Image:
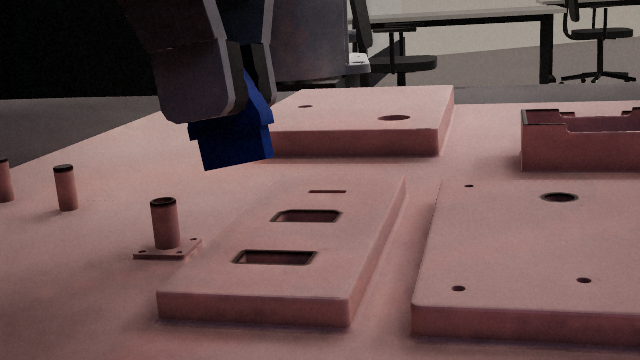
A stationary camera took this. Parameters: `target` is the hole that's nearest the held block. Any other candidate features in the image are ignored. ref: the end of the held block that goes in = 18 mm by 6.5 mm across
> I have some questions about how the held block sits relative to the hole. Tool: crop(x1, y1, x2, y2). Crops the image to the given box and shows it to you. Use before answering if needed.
crop(70, 80, 310, 320)
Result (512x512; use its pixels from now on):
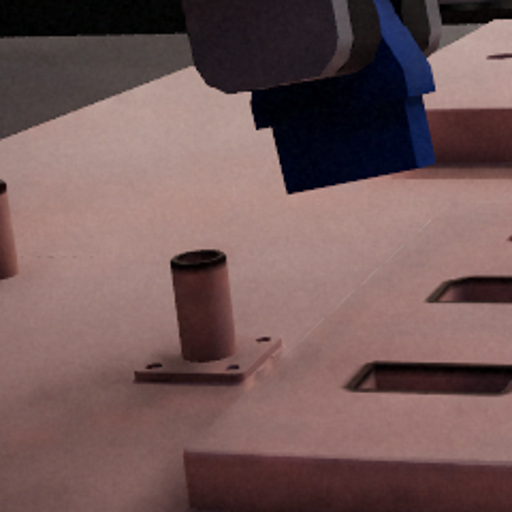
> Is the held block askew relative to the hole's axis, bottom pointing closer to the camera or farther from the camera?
Closer
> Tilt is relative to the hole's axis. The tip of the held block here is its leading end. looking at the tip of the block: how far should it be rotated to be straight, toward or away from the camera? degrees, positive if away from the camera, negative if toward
+10°
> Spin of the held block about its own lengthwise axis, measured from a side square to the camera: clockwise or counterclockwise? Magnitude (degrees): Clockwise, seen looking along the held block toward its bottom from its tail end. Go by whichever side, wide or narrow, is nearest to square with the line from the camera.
Clockwise, 23°
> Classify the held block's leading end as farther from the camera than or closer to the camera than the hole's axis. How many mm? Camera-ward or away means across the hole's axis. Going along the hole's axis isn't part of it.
Closer, 1.1 mm
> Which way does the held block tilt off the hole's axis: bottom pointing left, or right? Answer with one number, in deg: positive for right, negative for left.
7
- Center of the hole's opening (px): x=436, y=377
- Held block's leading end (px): x=361, y=179
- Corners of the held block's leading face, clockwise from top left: x=287, y=195, x=308, y=188, x=436, y=163, x=418, y=169
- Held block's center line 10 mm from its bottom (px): x=344, y=100
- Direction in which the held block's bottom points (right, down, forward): [0.21, 0.97, 0.09]
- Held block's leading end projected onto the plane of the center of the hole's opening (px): x=380, y=385
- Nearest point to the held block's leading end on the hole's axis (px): x=419, y=172
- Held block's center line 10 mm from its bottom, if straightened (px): x=354, y=99
